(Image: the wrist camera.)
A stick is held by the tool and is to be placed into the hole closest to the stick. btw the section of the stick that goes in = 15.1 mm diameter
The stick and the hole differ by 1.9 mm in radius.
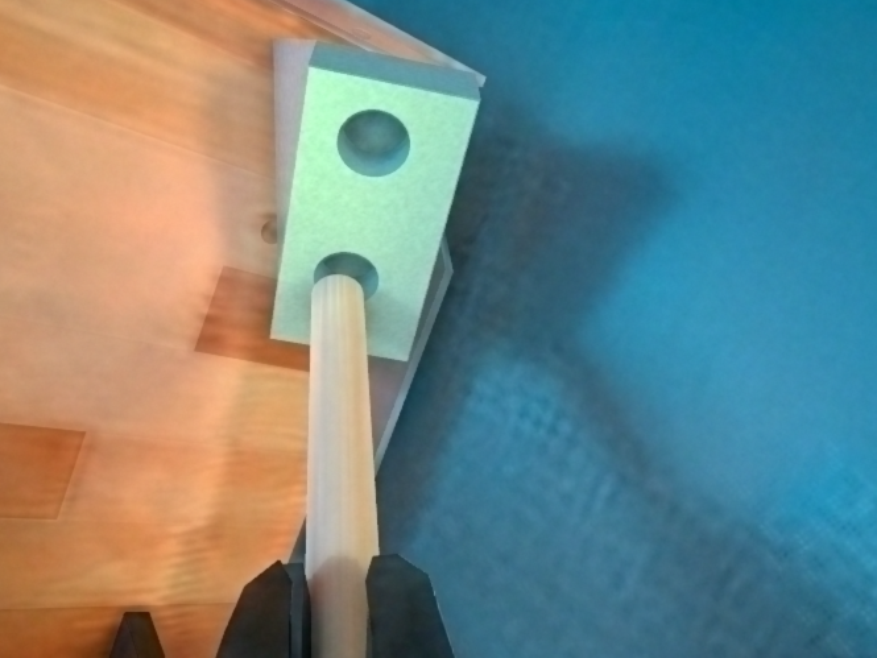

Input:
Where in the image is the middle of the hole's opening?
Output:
(346, 279)
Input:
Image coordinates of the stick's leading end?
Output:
(337, 293)
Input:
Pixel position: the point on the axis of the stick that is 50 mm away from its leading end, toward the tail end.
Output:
(337, 426)
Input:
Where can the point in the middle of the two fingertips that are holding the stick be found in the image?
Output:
(343, 595)
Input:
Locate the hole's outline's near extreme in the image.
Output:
(350, 252)
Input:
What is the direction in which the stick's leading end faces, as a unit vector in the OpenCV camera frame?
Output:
[-0.06, -0.62, 0.78]
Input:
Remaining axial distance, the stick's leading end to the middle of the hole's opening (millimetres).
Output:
1.8 mm
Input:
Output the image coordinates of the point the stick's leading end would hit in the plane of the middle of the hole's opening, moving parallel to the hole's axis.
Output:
(338, 290)
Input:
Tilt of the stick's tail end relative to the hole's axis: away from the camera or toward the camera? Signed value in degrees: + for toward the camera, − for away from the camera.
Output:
-4
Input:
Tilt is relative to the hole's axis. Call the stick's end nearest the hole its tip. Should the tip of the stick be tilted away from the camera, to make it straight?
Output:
Yes
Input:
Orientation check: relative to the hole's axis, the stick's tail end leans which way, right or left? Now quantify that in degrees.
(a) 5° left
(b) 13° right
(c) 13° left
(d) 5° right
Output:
d
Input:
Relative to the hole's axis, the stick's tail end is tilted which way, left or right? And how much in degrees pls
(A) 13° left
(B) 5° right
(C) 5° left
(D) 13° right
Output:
B
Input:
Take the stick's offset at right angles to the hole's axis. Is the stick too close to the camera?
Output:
No.
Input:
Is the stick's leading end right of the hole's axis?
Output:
no
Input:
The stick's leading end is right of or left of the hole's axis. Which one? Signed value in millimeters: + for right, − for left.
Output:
-1.9
